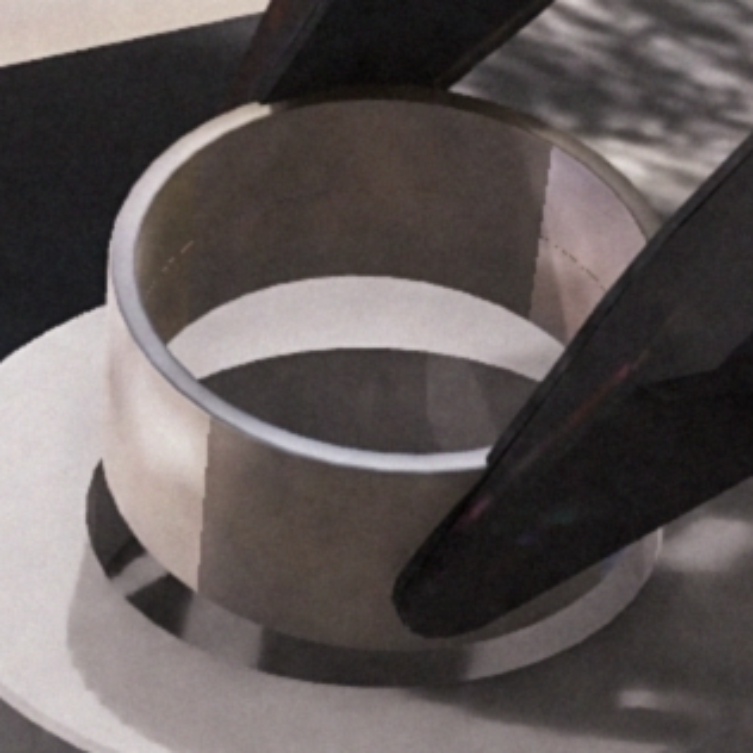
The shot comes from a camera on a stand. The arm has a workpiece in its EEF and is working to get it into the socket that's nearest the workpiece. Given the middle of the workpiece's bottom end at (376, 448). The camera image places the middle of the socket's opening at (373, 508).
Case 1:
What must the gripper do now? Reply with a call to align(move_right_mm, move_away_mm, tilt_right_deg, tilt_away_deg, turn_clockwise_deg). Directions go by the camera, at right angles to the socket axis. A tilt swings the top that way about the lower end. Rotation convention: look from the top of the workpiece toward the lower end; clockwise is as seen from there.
align(-0.1, -0.4, -3, 10, 0)
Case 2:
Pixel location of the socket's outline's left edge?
(85, 500)
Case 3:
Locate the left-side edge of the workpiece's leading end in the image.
(99, 429)
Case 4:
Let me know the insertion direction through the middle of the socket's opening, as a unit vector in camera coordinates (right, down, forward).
[0.02, 0.84, 0.55]
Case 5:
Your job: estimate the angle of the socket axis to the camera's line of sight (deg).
54°
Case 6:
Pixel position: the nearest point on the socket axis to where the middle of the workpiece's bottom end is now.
(374, 450)
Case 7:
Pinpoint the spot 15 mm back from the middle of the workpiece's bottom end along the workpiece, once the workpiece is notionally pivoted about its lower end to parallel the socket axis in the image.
(380, 290)
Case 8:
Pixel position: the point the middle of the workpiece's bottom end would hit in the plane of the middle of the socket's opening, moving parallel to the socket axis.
(374, 506)
